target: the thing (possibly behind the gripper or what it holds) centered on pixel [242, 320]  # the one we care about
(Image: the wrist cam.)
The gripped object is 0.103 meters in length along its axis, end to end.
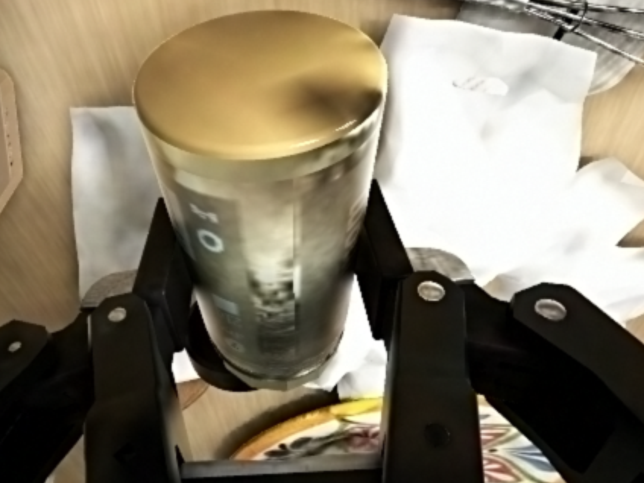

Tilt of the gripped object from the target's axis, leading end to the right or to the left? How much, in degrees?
left, 2°
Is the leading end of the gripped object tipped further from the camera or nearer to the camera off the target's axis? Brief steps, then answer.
If it were straight, the gripped object would be seen about 41° from end-on
It's seen about 28° from end-on
Its rear end leans 41 - 28 = 13° nearer to the camera, so its leading end points further from the camera
Final answer: further
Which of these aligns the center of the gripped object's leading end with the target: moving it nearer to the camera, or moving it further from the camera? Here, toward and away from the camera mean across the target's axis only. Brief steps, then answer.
Leading end at (276, 330), target at (242, 320)
Gap along the axis ≈ 10.7 mm
Pushed straight in, it lands at (280, 349)
Its miss has a component of 36.5 px nearer to the camera
Scale that way ≈ 1.97 px/mm
Offset = 36.5 / 1.97 = 18.5 mm
Final answer: further
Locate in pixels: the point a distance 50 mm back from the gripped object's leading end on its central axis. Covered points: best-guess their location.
(270, 245)
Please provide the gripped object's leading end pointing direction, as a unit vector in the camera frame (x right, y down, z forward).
[0.08, 0.62, 0.78]
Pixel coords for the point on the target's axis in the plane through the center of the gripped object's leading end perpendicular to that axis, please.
(238, 302)
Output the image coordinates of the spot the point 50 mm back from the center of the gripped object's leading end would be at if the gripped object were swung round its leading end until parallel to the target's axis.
(256, 219)
